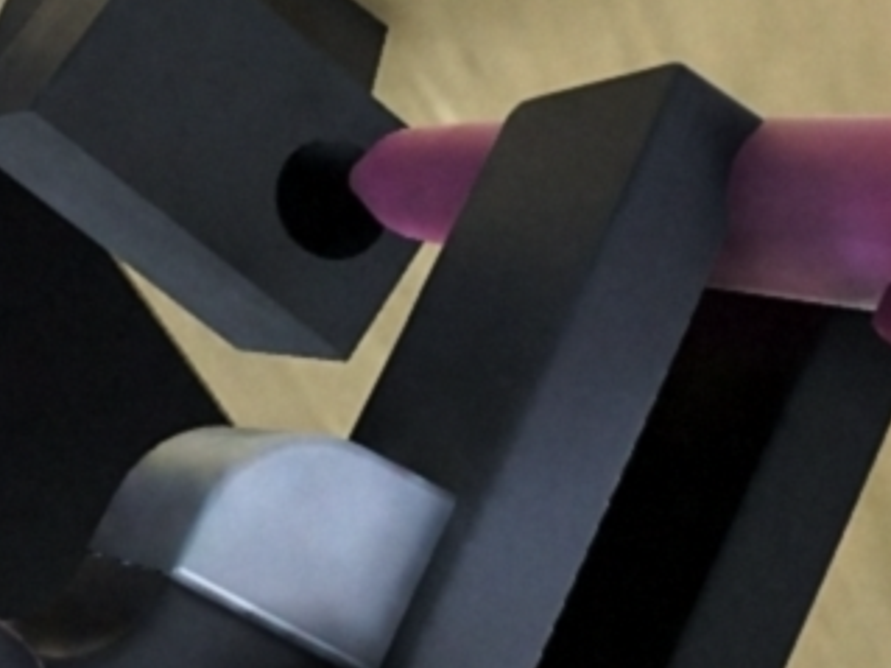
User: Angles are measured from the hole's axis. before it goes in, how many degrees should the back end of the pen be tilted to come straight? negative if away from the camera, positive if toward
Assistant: -7°
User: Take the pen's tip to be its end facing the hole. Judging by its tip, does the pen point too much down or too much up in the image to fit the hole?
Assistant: up
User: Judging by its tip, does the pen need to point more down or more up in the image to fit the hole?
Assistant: down
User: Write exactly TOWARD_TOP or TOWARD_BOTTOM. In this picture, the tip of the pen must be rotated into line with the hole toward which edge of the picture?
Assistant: TOWARD_BOTTOM
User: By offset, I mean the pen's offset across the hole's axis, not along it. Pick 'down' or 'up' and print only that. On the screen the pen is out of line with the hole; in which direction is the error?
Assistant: up
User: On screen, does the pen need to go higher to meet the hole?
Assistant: No
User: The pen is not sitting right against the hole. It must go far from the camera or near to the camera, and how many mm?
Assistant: Far from the camera, by 1.7 mm.
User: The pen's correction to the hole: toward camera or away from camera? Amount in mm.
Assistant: Away from camera, 1.7 mm.
